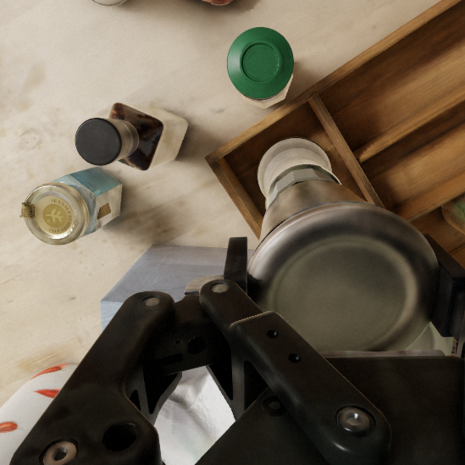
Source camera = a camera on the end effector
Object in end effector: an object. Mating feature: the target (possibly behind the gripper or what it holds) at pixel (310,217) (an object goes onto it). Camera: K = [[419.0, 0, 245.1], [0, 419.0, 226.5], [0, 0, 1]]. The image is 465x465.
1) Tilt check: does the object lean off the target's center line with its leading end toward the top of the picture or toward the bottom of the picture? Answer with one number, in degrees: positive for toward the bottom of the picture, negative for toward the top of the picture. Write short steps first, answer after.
Leading end at (314, 230)
50 mm back along its center line: (335, 284)
If it were straight, that would be at (328, 267)
The difference has a component of 16.9 px toward the bottom of the picture
At about 2.71 px/mm, that's 16.9 / 2.71 = 6.2 mm
Its tail end leans asin(6.2 / 50) = 7° that way, so its leading end points toward the top of the picture
=> -7
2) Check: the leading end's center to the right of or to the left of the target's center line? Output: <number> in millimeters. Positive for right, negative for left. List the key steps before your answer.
Leading end at (314, 230), target at (310, 217)
Gap along the axis ≈ 25.0 mm
Pushed straight on, it lands at (309, 217)
Its miss has a component of 0.8 px left
Scale that way ≈ 1.95 px/mm
Offset = 0.8 / 1.95 = 0.4 mm
=> -0.4
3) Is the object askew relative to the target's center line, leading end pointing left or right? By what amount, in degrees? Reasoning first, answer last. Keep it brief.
Leading end at (314, 230)
50 mm back along its center line: (335, 284)
If it were straight, that would be at (328, 267)
The difference has a component of 8.5 px right
At about 2.92 px/mm, that's 8.5 / 2.92 = 2.9 mm
Its tail end leans asin(2.9 / 50) = 3° that way, so its leading end points left
=> 3° left
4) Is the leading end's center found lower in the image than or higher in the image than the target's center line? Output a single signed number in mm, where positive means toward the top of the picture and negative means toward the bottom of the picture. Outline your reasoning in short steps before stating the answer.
Leading end at (314, 230), target at (310, 217)
Gap along the axis ≈ 25.0 mm
Pushed straight on, it lands at (309, 217)
Its miss has a component of 0.2 px toward the top of the picture
Scale that way ≈ 1.88 px/mm
Offset = 0.2 / 1.88 = 0.1 mm
=> 0.1
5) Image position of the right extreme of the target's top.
(352, 218)
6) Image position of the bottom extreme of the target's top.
(309, 257)
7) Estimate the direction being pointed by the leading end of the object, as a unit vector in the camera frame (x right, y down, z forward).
[0.00, -0.37, 0.93]
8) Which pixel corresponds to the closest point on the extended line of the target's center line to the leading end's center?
(315, 230)
